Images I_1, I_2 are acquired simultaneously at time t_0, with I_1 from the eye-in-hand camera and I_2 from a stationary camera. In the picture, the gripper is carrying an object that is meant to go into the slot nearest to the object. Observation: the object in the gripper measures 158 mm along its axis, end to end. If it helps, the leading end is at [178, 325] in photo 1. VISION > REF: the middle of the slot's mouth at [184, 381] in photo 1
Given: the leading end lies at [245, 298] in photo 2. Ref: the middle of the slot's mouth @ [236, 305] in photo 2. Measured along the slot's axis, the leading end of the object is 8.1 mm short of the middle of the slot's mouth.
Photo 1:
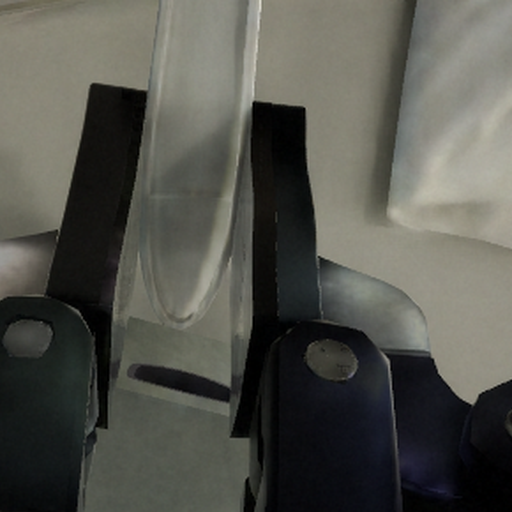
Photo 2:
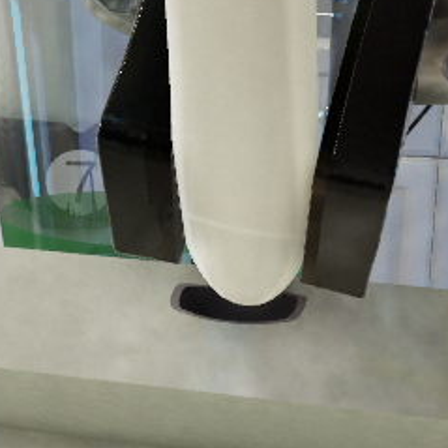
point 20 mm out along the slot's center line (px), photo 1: [232, 278]
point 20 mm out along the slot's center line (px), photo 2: [188, 234]
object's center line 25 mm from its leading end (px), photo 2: [244, 202]
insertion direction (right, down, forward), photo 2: [0.14, 0.35, 0.93]
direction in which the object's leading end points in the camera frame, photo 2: [-0.11, 0.34, 0.94]
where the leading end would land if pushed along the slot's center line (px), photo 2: [262, 324]
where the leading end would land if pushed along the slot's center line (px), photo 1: [160, 365]
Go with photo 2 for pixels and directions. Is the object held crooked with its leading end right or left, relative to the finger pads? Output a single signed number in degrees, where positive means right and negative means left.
-0.1
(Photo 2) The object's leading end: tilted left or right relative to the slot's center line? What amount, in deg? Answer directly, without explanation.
14.4° left
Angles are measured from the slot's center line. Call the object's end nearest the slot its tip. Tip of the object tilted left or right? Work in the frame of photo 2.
Left
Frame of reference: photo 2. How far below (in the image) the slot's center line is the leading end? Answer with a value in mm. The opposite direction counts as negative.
2.7
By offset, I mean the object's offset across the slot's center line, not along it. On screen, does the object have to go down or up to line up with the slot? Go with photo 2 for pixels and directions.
Up
